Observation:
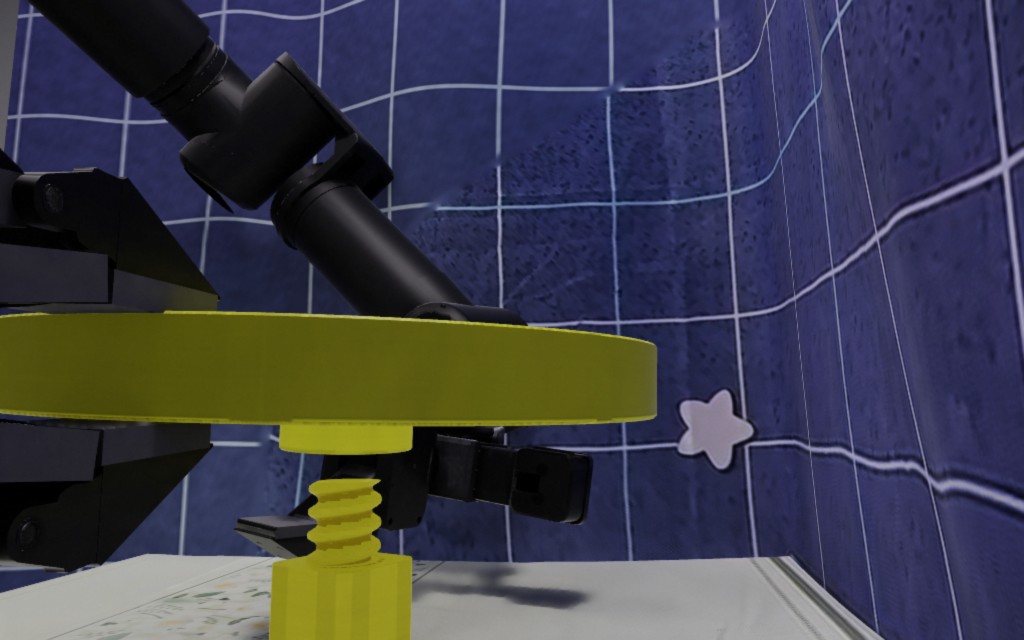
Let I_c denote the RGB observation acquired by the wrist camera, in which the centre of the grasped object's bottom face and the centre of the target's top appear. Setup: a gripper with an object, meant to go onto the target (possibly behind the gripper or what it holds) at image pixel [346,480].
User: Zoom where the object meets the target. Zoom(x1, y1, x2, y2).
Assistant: zoom(240, 320, 470, 550)
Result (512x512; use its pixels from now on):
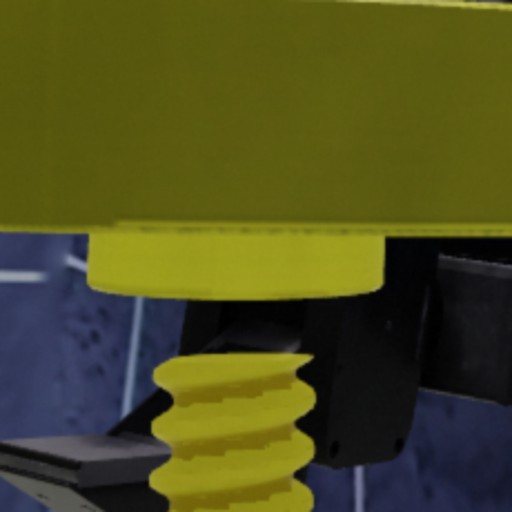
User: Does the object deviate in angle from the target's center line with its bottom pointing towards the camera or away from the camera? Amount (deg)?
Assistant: Away, 3.6 degrees
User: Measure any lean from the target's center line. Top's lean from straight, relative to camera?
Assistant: 3.6° toward the camera.
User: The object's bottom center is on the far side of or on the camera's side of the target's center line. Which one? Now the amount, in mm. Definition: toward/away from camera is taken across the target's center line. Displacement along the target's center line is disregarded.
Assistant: Can't tell exactly from this view: probably between 6.0 mm to the camera's side and 13.0 mm to the far side. A closer look or another angle would help.
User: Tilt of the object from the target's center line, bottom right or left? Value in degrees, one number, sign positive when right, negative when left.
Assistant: -0.8
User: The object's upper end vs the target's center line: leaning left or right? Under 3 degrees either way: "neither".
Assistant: neither
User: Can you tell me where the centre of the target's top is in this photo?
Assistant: (237, 358)
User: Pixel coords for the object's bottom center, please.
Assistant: (237, 286)
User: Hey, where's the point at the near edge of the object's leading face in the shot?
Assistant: (237, 300)
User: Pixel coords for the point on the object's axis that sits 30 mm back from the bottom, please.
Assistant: (246, 76)
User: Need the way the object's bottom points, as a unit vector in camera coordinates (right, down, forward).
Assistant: [-0.02, 1.00, -0.09]
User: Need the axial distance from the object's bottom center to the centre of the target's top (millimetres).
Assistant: 9.6 mm
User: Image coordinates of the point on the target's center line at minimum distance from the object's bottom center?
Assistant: (239, 287)
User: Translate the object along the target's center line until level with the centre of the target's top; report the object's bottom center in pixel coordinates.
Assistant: (235, 354)
